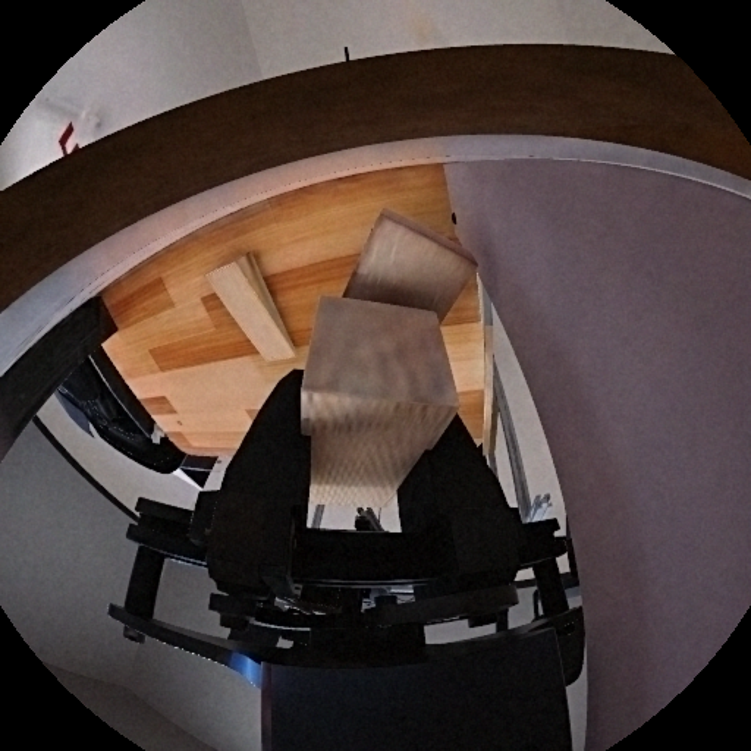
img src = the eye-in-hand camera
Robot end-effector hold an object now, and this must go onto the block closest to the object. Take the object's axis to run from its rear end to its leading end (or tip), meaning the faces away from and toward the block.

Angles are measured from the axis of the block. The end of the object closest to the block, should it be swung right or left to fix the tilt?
It should be swung right.
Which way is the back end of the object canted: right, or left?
It's canted right.
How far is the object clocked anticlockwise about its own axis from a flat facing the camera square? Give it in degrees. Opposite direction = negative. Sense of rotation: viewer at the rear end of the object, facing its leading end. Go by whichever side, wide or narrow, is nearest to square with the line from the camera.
-8
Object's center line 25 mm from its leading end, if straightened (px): [345, 449]
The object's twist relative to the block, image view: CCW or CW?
CCW
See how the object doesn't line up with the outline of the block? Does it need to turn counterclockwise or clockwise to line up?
clockwise
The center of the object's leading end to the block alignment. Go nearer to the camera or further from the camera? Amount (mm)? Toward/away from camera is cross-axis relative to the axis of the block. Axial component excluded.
Nearer, 1.6 mm
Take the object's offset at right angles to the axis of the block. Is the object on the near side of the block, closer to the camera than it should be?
No
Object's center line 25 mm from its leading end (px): [359, 457]
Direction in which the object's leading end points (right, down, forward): [-0.02, -0.74, 0.67]
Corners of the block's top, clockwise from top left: [378, 213], [480, 265], [353, 451], [290, 427]
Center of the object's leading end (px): [360, 383]
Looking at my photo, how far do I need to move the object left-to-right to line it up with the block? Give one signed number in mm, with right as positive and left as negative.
-0.9 mm
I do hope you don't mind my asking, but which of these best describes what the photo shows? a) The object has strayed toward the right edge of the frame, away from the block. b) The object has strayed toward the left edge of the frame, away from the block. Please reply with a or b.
a
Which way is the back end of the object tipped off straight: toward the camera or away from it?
The back end is tipped away from the camera.
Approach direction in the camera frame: [0.12, -0.63, 0.77]
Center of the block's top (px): [362, 365]
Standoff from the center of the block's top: 7.1 mm
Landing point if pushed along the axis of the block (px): [363, 369]
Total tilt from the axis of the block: 12°
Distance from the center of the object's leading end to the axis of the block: 1.8 mm
